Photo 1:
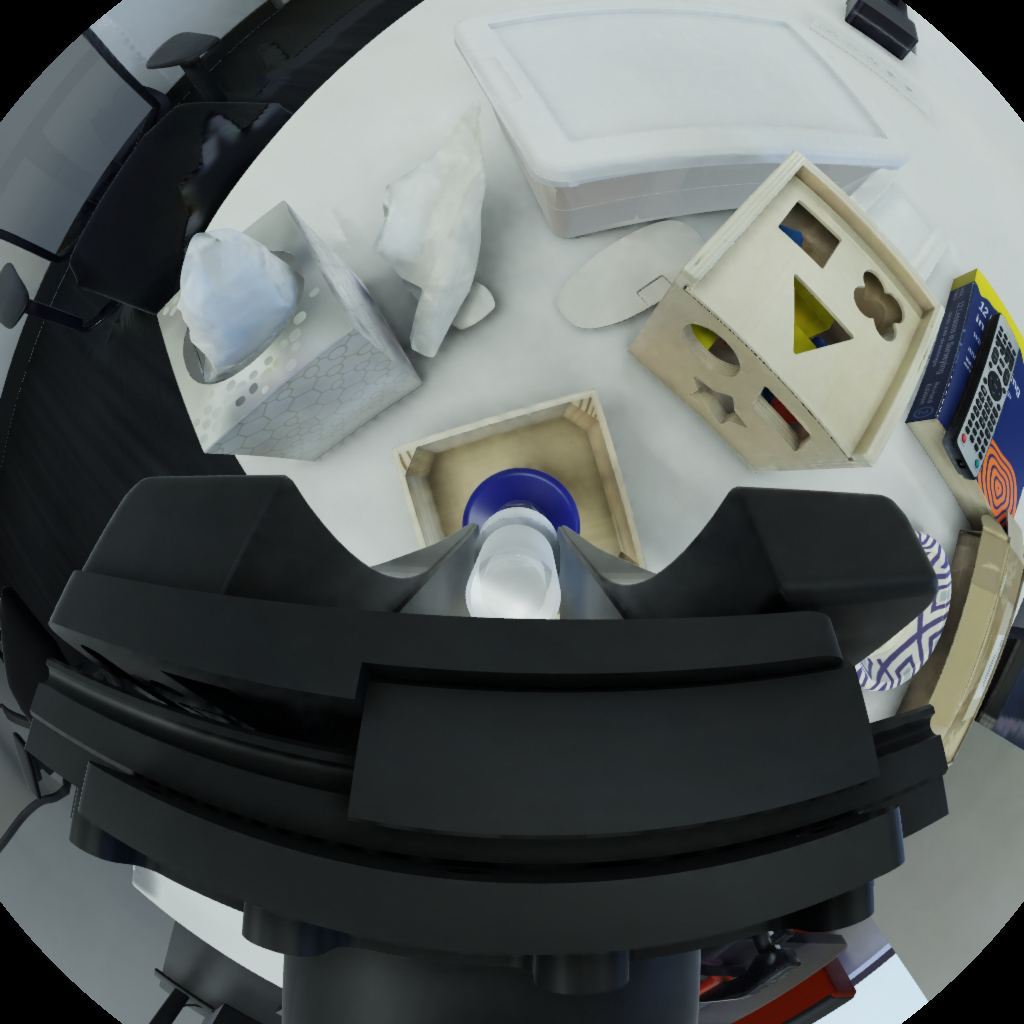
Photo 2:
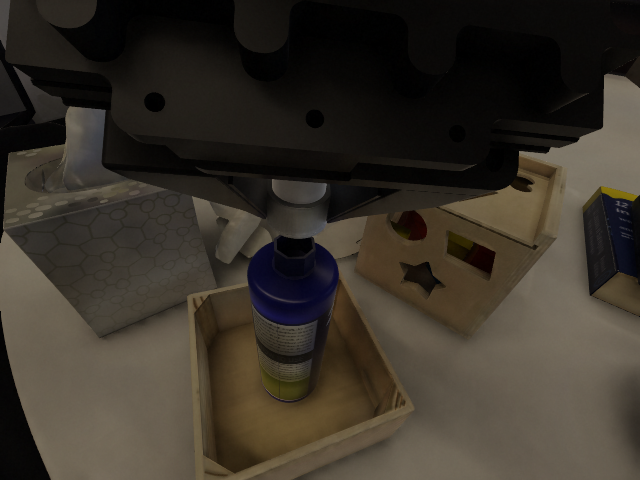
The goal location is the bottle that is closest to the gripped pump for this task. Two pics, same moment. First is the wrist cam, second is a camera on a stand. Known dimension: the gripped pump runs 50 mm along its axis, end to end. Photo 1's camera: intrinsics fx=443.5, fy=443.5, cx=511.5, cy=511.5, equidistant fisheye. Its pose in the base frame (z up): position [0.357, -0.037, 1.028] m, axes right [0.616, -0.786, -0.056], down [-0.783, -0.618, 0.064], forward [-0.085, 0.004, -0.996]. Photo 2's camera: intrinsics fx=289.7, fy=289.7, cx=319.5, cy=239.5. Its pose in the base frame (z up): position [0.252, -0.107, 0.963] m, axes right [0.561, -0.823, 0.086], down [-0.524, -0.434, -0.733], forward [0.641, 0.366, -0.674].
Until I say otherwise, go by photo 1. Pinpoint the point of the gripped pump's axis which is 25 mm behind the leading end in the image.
[515, 568]
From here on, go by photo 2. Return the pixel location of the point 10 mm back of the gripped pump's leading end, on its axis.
[298, 199]
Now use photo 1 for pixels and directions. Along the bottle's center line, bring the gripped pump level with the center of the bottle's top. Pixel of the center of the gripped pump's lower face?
[520, 540]
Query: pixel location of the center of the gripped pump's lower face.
[517, 548]
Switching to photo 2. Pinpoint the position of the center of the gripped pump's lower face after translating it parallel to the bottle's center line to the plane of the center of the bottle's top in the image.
[295, 247]
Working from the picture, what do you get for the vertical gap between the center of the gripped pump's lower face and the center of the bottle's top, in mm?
20.0
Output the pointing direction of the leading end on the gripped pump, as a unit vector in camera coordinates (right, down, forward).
[-0.11, 0.67, 0.73]
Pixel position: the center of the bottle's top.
[294, 243]
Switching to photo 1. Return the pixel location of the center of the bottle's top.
[518, 532]
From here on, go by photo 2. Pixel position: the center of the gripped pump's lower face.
[297, 216]
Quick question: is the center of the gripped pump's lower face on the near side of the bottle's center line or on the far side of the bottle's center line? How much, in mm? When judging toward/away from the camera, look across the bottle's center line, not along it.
2.9 mm to the near side
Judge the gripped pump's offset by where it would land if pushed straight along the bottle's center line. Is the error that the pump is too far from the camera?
No
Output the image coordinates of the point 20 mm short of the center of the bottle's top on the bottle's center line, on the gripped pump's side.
[295, 212]
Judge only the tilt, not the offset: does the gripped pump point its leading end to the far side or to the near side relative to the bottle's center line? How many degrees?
4.8° to the far side
